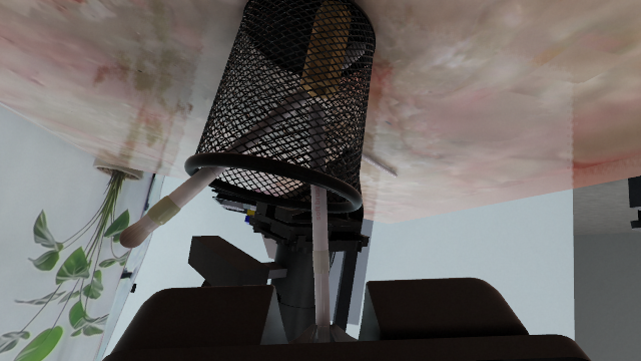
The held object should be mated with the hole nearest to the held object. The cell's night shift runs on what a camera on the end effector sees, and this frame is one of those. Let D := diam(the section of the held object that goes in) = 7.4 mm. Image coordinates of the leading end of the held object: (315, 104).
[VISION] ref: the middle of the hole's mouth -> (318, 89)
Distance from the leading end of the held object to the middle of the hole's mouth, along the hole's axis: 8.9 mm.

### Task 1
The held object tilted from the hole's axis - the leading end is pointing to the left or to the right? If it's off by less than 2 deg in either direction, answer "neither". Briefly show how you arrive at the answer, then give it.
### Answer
Leading end at (315, 104)
50 mm back along its center line: (319, 211)
If it were straight, that would be at (294, 208)
The difference has a component of 26.2 px to the right
At about 2.22 px/mm, that's 26.2 / 2.22 = 11.8 mm
Its tail end leans asin(11.8 / 50) = 14° that way, so its leading end points to the left
Final answer: left
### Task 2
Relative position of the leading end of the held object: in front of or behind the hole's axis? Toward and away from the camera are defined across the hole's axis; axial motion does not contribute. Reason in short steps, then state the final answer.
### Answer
Leading end at (315, 104), hole at (318, 89)
Gap along the axis ≈ 8.9 mm
Pushed straight in, it lands at (319, 87)
Its miss has a component of 1.9 px toward the viewer
Scale that way ≈ 1.08 px/mm
Offset = 1.9 / 1.08 = 1.8 mm
Final answer: in front
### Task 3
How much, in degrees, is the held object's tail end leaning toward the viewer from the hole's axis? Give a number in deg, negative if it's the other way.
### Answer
-14
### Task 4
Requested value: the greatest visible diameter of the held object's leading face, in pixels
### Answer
13 px
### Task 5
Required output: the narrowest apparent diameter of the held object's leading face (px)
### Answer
3 px
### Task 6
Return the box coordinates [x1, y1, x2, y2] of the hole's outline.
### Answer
[309, 84, 327, 94]
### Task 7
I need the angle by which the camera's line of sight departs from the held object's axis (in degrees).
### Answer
77 deg
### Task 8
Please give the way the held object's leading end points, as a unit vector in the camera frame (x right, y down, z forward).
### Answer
[-0.03, -1.00, -0.02]
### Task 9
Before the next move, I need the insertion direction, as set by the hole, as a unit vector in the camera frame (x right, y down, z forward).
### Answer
[0.18, -0.95, 0.24]
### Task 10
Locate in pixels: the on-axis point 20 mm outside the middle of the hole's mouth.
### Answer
(310, 127)
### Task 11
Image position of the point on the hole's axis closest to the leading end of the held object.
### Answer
(314, 106)
